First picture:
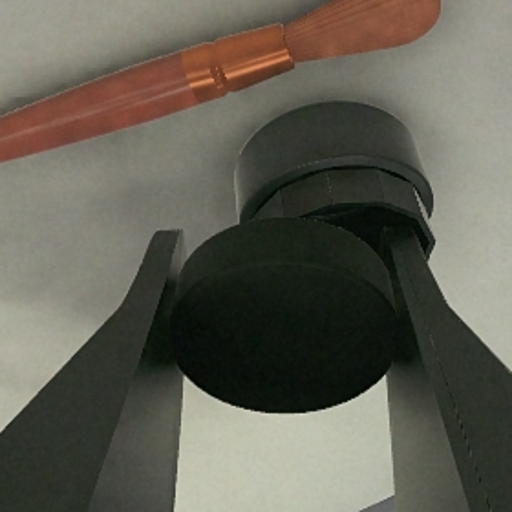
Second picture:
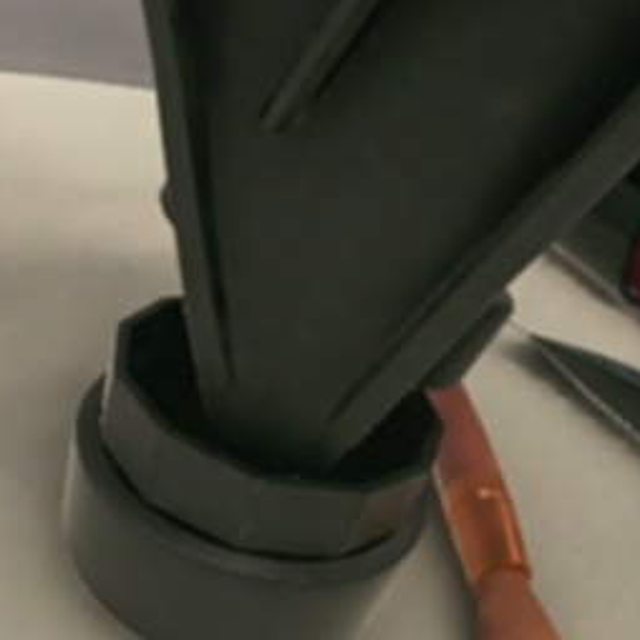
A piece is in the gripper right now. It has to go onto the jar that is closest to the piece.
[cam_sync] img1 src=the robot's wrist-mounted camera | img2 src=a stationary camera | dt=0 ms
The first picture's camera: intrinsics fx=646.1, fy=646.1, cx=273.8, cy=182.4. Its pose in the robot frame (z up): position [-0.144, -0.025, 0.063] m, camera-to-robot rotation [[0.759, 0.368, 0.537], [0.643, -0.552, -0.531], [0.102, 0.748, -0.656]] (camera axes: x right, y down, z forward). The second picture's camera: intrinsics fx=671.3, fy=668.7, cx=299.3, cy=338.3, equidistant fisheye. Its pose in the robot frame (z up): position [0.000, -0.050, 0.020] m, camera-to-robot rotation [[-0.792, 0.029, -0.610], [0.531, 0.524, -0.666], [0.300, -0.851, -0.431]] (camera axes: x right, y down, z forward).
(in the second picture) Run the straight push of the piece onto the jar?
Not yet. Tilt the piece's back end 13.7° left and 4.7° to the near side, pivoting on its leading end. Move the piece 15 mm to the near side. Then slide it straight on.
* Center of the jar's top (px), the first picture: (344, 259)
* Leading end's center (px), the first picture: (284, 299)
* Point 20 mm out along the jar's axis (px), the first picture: (361, 339)
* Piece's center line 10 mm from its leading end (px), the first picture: (284, 334)
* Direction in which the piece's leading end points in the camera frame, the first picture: [0.01, -0.59, 0.81]
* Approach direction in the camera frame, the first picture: [-0.10, -0.75, 0.66]
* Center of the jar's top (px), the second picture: (284, 375)
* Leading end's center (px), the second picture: (315, 277)
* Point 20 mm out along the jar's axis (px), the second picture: (339, 221)
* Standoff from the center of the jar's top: 8 mm
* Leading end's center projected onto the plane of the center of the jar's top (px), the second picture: (298, 326)
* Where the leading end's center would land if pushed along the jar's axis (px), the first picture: (280, 270)

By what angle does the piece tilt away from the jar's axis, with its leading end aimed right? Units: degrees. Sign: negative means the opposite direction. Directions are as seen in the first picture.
4.5

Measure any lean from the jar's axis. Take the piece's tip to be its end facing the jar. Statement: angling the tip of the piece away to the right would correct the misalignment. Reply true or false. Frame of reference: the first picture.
false
